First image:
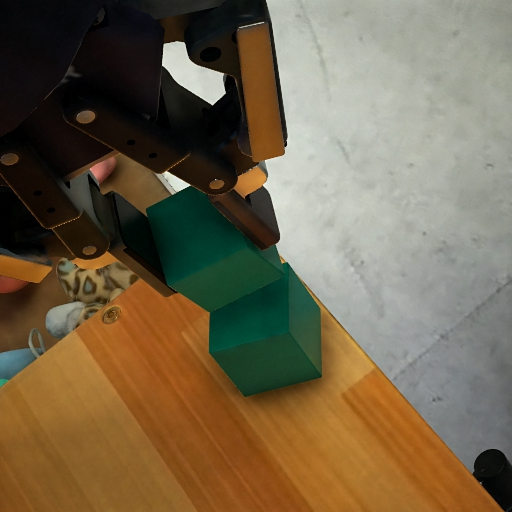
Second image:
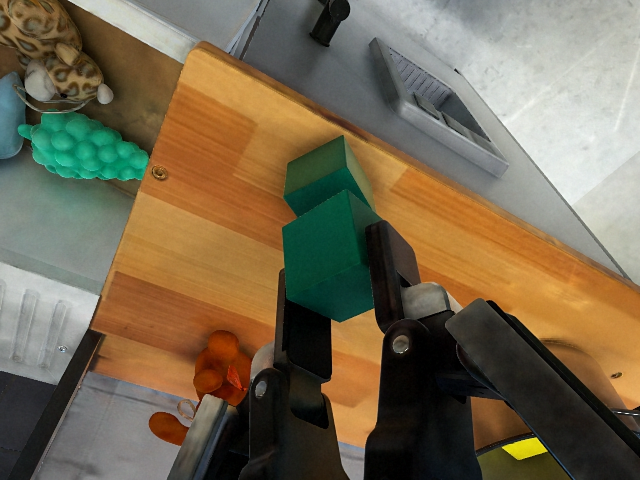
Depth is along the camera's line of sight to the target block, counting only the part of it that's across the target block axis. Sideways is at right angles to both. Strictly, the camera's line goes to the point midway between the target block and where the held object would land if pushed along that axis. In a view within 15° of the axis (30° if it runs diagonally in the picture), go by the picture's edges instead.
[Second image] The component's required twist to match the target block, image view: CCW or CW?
CW
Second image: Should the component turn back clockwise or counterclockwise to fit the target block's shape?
clockwise
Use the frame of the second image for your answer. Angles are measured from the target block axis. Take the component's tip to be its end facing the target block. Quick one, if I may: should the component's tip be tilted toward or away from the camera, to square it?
Away
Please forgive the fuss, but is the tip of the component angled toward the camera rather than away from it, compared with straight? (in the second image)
Yes
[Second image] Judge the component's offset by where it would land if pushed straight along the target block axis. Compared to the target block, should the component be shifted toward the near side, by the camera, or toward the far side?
Toward the far side, 7 mm.
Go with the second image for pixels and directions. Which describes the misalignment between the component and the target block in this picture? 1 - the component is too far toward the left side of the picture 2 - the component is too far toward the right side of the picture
2
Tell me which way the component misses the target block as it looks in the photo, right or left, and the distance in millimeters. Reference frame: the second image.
Right, 2 millimeters
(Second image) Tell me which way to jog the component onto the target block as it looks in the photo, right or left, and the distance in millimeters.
Left, 2 millimeters
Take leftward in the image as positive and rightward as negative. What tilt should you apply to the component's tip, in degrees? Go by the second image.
-5°
